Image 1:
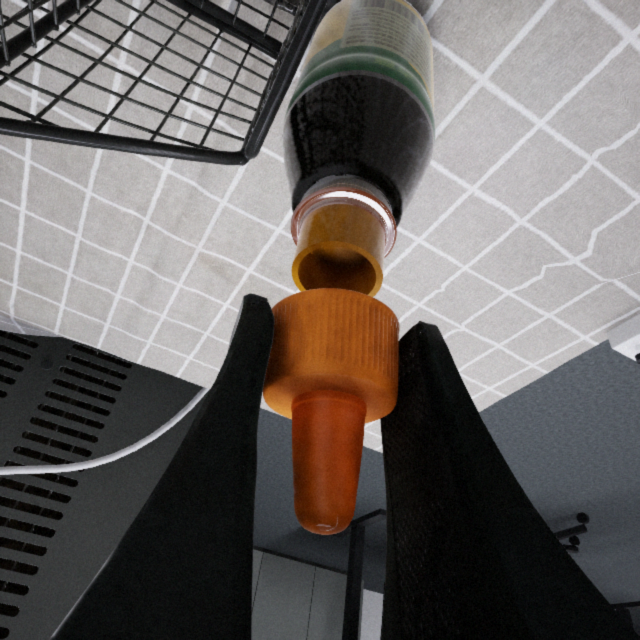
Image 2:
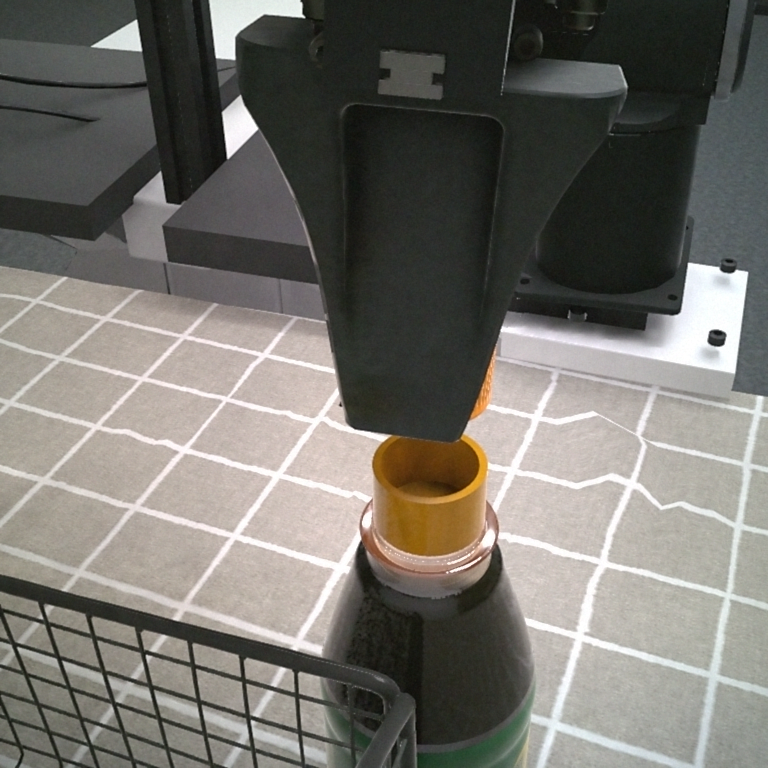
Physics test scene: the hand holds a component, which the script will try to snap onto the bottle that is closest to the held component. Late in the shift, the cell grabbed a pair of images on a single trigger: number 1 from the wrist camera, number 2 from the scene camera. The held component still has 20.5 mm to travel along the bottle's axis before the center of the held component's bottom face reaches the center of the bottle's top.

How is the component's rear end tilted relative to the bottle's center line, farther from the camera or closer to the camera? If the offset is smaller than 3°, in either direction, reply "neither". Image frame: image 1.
Farther
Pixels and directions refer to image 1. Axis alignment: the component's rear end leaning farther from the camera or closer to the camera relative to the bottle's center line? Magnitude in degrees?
6.8° farther
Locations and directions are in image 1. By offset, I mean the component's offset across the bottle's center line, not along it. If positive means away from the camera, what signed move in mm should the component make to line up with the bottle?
+3.5 mm
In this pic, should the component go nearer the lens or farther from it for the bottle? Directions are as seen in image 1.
Farther
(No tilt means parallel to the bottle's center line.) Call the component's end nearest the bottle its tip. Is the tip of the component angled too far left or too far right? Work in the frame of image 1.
Too far left
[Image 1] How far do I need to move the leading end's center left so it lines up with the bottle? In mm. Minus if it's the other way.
0.9
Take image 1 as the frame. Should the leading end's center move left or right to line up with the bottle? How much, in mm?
0.9 mm left
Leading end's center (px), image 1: (332, 326)
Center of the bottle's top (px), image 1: (336, 276)
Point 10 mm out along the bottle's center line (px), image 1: (332, 303)
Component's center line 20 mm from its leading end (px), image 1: (328, 404)
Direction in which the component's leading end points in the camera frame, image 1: [0.06, -0.84, 0.54]
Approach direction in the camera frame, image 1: [0.13, -0.76, 0.64]
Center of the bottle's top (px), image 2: (430, 463)
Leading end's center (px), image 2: (413, 386)
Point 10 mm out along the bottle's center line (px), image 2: (430, 427)
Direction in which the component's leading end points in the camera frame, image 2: [-0.10, 0.84, 0.53]
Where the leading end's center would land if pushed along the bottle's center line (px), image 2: (413, 461)
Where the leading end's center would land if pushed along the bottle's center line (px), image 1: (341, 267)
